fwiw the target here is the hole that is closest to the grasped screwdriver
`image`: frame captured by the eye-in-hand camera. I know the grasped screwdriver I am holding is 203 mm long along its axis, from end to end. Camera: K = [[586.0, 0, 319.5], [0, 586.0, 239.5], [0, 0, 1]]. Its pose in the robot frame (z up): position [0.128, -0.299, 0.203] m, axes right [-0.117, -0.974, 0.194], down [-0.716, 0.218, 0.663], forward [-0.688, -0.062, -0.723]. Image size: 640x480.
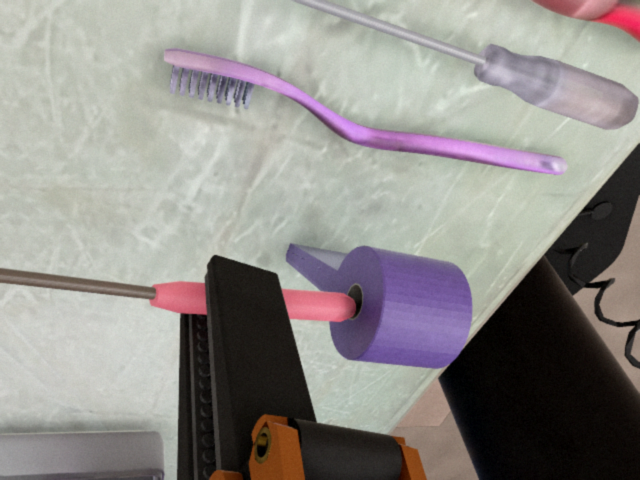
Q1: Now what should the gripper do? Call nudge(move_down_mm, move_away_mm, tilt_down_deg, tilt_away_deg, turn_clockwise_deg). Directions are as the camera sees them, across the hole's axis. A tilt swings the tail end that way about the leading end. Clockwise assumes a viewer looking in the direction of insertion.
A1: nudge(-2.3, 2.6, -2, 16, 0)

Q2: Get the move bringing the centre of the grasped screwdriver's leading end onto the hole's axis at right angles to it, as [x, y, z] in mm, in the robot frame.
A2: [-0.1, 0.1, -3.5]

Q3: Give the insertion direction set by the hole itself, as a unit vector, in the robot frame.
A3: [-0.50, -0.87, 0.00]
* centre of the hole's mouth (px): (353, 301)
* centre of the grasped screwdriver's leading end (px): (349, 307)
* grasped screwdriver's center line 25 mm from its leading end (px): (293, 303)
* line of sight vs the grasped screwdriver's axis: 46.4°
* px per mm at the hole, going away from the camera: 1.3
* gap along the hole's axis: 2.9 mm
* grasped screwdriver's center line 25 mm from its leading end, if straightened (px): (282, 298)
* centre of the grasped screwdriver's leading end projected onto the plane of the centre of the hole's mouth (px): (356, 308)
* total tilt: 16.5°
